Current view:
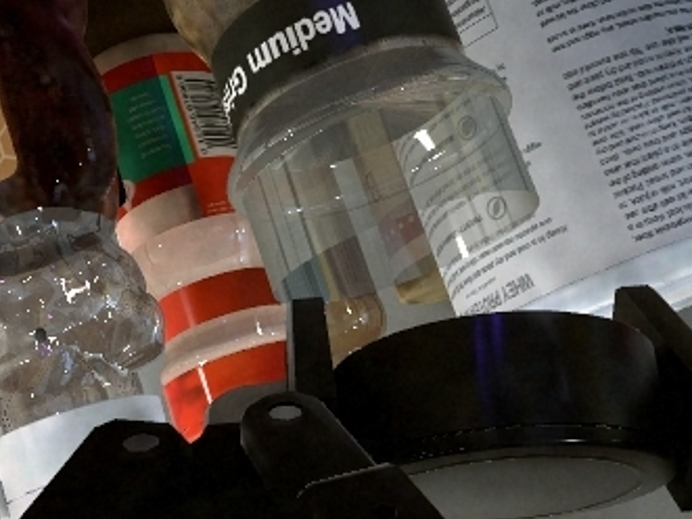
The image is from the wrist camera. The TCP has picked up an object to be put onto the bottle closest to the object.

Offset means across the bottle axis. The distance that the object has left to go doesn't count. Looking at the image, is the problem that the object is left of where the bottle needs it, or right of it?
It's right of it.

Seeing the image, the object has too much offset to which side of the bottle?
The right

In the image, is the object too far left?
No

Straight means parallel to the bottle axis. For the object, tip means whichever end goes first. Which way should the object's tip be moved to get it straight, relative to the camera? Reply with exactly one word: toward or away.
toward

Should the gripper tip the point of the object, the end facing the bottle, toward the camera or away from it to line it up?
Toward the camera

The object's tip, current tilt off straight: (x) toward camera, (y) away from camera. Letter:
y

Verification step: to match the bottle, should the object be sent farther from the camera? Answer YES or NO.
YES

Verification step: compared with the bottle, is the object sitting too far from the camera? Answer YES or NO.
NO

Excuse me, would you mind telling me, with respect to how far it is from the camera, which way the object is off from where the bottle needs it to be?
Too near the camera

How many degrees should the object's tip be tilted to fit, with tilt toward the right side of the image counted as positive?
-13°
